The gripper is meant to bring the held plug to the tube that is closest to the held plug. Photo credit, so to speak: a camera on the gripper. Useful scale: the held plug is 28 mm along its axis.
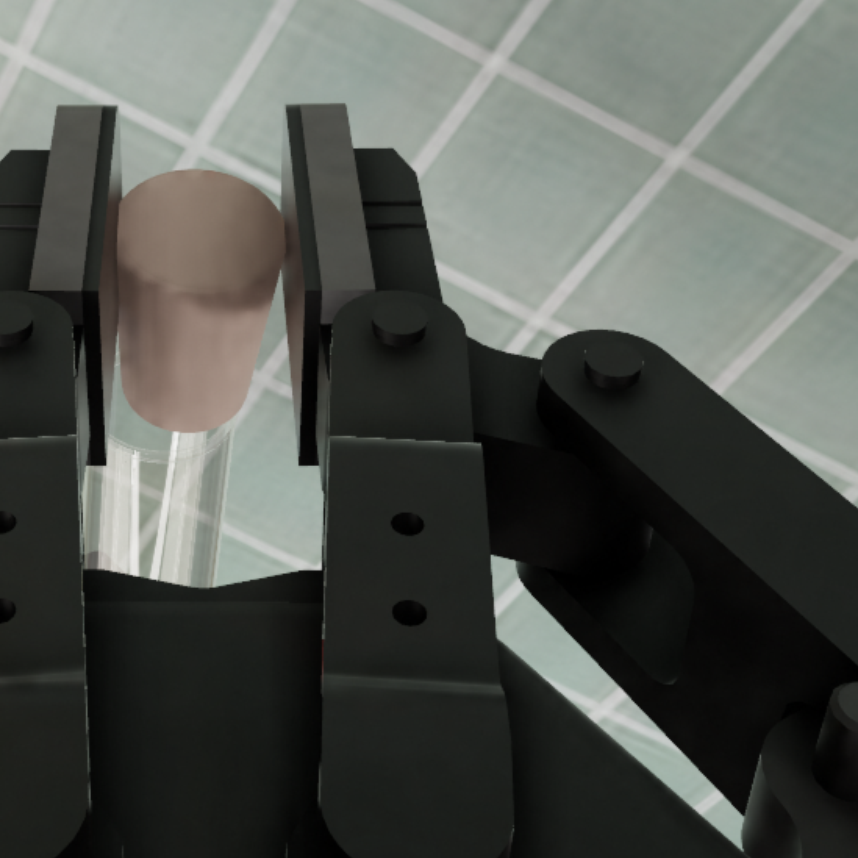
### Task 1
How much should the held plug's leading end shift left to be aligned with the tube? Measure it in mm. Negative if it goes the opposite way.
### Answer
2.9
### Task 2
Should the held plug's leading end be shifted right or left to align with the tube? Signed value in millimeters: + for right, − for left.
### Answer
-2.9
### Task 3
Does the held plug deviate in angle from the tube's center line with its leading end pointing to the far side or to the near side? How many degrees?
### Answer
7 deg to the far side
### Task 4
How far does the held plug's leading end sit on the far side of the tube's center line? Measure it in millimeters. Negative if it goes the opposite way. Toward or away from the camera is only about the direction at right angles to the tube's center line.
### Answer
0.3
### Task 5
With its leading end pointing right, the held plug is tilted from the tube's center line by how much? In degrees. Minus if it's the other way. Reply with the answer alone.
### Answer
0
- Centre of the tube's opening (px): (159, 398)
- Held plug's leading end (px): (184, 385)
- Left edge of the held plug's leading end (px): (120, 379)
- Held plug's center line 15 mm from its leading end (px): (192, 303)
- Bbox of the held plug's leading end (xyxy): [120, 336, 248, 436]
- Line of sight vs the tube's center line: 45 deg
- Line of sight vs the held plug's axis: 39 deg
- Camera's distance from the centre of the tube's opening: 22.6 cm
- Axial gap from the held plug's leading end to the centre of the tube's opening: 2.4 mm
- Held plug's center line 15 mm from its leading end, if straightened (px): (193, 292)
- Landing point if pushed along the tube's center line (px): (183, 399)
